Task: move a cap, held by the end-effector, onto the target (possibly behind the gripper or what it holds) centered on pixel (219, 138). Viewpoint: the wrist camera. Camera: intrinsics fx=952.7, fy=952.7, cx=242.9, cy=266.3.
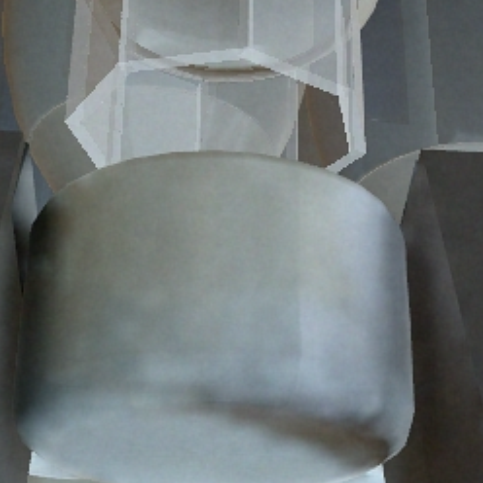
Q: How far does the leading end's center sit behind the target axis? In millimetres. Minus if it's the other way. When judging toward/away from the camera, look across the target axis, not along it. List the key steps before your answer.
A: Leading end at x=217, y=250, target at x=219, y=138
Gap along the axis ≈ 9.7 mm
Pushed straight on, it lands at x=220, y=153
Its miss has a component of 15.8 px away from the viewer
Scale that way ≈ 5.68 px/mm
Offset = 15.8 / 5.68 = 2.8 mm
=> 2.8

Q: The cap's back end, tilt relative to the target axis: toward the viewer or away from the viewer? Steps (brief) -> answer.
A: If it were straight, the cap would be seen about 66° from end-on
It's seen about 63° from end-on
Its back end leans 66 - 63 = 3° toward the viewer, so its leading end points away from the viewer
=> toward

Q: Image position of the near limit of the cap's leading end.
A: x=220, y=147

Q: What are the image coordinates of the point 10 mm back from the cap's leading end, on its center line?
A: x=215, y=357

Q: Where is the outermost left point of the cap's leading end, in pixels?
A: x=31, y=245

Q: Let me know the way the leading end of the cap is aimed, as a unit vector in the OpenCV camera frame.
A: [0.01, -0.90, 0.44]

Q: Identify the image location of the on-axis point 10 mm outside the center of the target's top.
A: x=217, y=239

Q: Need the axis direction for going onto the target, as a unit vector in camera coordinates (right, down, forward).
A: [0.01, -0.92, 0.40]

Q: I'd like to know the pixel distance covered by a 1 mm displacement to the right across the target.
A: 11.2

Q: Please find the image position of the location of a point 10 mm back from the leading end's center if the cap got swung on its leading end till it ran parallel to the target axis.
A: x=215, y=359

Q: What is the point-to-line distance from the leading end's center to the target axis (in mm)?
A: 2.8 mm
